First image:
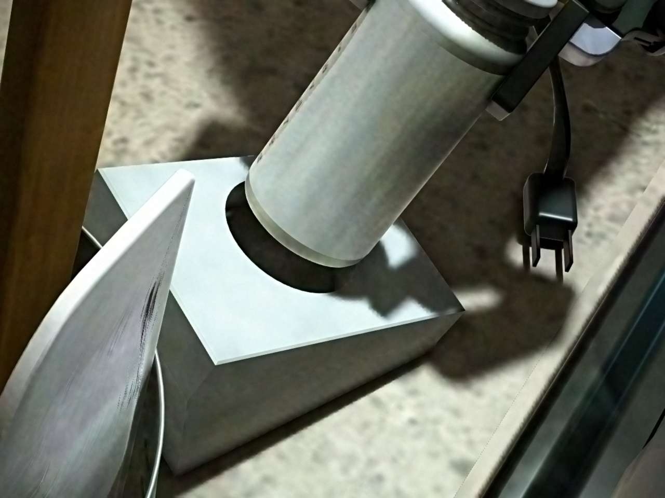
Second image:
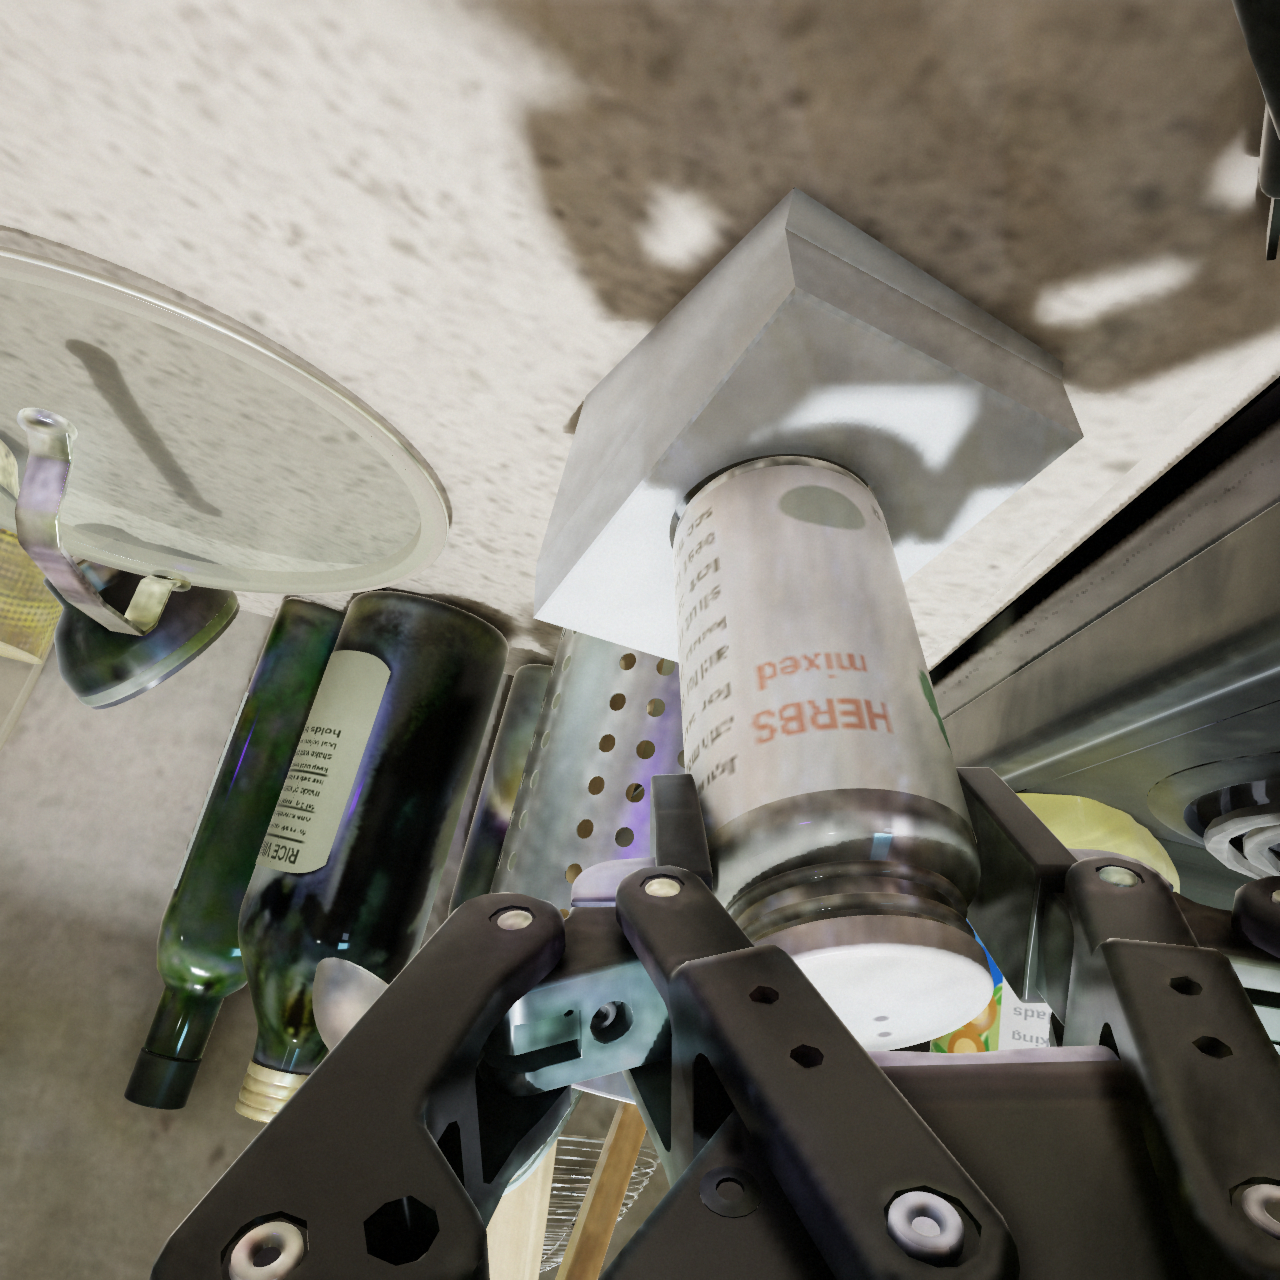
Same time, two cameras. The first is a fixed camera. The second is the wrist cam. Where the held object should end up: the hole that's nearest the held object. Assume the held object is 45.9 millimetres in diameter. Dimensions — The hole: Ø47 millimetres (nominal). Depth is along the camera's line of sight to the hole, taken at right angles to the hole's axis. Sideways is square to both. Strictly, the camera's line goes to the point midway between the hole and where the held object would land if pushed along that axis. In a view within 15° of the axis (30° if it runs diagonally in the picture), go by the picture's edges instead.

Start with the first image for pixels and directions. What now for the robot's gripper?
Tilt the held object's tail end 7 degrees towards the camera, pivoting on its leading end. Shift the held object 4 mm towards the camera. Then guide it straight in.
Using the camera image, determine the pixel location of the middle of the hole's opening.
[291, 234]
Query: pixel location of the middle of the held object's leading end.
[301, 220]
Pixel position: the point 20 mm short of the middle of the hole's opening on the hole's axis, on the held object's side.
[323, 192]
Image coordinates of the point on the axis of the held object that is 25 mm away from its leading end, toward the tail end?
[345, 163]
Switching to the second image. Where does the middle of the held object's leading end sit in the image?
[776, 532]
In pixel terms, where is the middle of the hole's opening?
[773, 530]
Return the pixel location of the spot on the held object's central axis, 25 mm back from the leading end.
[789, 614]
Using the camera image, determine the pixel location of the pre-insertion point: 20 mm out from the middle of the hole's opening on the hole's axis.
[782, 600]
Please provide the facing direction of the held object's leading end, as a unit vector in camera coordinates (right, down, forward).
[-0.02, -0.74, 0.67]
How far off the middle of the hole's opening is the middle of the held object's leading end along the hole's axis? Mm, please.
4 mm
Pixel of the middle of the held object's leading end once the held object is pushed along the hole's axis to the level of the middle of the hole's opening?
[774, 518]
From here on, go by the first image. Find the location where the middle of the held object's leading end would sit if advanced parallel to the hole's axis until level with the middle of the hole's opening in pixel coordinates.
[295, 228]
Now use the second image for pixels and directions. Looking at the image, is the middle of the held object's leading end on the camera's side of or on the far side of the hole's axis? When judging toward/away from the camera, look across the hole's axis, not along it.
camera's side
